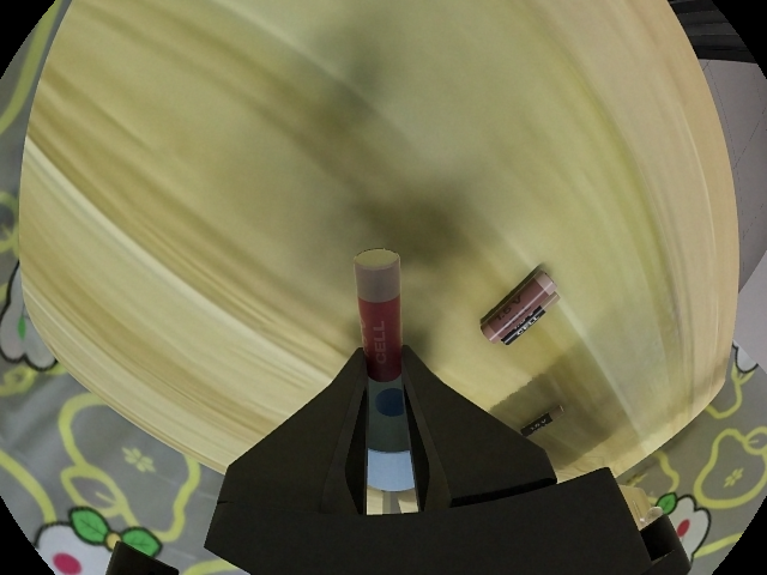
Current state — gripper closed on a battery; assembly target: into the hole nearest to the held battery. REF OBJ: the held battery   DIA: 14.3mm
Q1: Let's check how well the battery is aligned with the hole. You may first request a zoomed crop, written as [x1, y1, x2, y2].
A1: [310, 250, 520, 460]
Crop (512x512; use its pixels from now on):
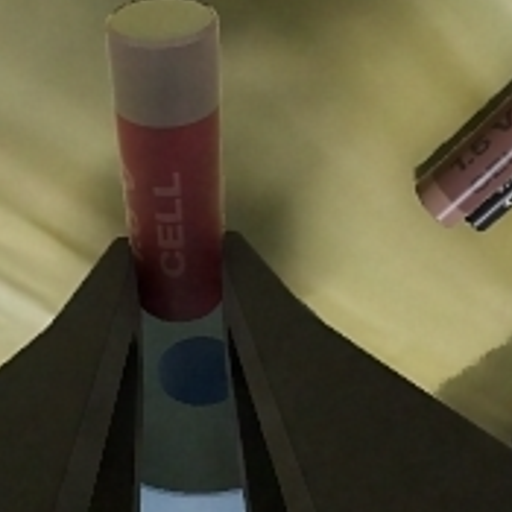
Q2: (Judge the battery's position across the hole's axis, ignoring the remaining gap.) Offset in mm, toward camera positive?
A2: 2.9 mm
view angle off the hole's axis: 37 degrees
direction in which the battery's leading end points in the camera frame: [0.05, 0.85, 0.52]
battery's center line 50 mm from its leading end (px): (161, 19)
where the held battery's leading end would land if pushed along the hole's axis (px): (186, 382)
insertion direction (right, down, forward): [0.04, 0.86, 0.51]
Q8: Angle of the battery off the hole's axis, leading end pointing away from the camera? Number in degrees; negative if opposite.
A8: 0
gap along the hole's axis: 24.2 mm
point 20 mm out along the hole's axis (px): (198, 300)
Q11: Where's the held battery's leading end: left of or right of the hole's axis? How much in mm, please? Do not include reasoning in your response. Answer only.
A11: left, 2.9 mm
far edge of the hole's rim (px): (199, 336)
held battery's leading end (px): (180, 296)
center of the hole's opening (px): (201, 370)
